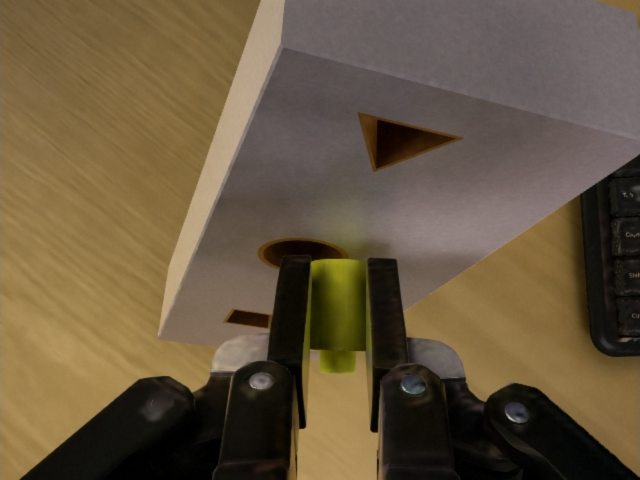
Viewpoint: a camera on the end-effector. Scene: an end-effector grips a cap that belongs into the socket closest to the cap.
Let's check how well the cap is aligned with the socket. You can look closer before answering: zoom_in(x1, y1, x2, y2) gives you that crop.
zoom_in(210, 90, 520, 400)
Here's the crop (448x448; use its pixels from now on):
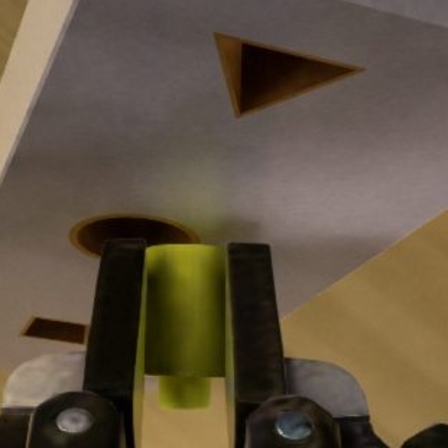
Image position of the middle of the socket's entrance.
(134, 241)
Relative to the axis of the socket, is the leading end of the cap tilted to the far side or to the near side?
near side
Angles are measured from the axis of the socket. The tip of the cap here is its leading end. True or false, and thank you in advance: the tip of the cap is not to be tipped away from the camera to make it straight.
False
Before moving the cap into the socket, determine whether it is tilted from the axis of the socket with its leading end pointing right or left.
left
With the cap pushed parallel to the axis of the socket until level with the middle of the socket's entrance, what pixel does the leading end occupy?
(188, 228)
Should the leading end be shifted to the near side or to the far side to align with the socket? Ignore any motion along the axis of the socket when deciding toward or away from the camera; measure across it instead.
far side
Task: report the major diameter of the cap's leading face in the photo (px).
83 px
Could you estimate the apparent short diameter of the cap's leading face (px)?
12 px
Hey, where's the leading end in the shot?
(187, 250)
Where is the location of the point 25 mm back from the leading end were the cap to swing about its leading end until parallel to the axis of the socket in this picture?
(181, 387)
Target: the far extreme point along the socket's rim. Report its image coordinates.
(134, 262)
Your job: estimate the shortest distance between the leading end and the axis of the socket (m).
0.0124 m
